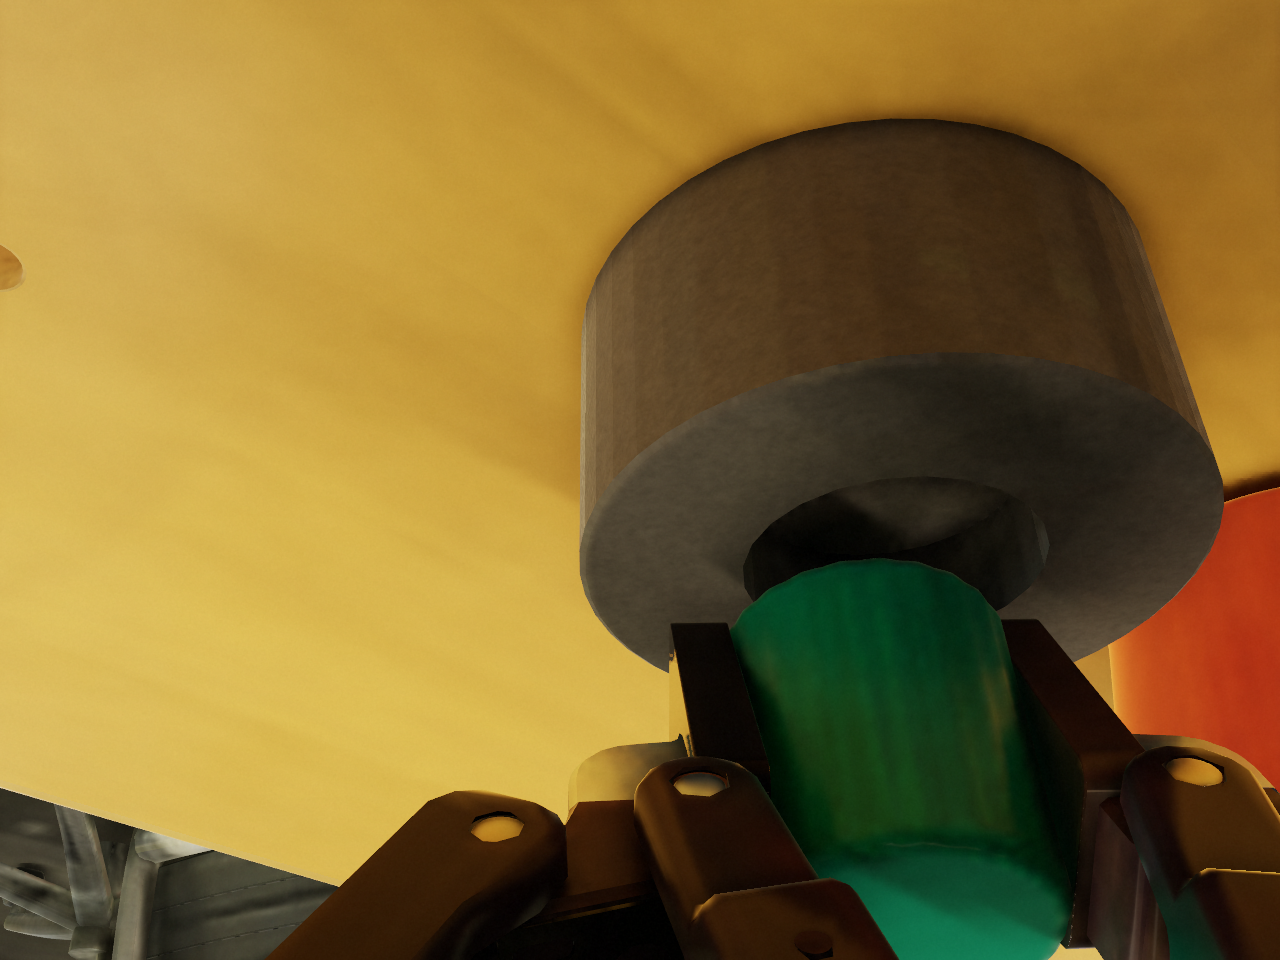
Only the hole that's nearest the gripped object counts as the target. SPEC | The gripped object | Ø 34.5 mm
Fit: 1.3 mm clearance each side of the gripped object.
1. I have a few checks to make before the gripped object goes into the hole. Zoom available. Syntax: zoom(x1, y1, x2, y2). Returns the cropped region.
zoom(370, 210, 1120, 960)
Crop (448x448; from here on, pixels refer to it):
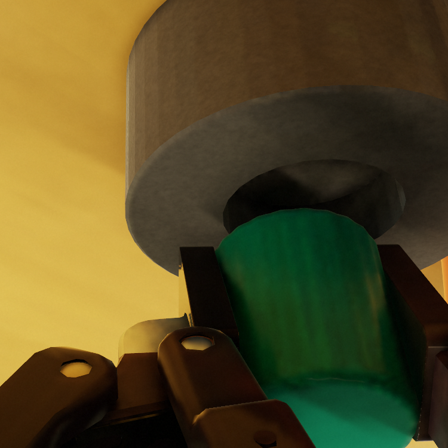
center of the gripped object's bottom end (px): (292, 265)
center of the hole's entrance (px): (313, 213)
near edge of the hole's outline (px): (307, 160)
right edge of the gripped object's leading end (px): (378, 252)
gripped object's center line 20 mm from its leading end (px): (307, 345)
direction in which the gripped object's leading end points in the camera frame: [-0.01, -0.65, 0.76]
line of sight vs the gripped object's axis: 48°
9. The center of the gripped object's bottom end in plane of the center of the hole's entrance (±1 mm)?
no
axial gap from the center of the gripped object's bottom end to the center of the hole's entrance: 9.7 mm
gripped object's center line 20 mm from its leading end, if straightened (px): (304, 358)
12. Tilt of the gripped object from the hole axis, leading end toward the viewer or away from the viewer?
away
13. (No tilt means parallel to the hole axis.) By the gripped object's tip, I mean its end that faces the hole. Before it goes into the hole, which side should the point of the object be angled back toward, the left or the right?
It should be angled back toward the right.
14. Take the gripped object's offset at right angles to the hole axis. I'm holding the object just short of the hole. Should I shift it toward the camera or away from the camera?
I should shift it toward the camera.
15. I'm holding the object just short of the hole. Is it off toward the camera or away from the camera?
It's off away from the camera.
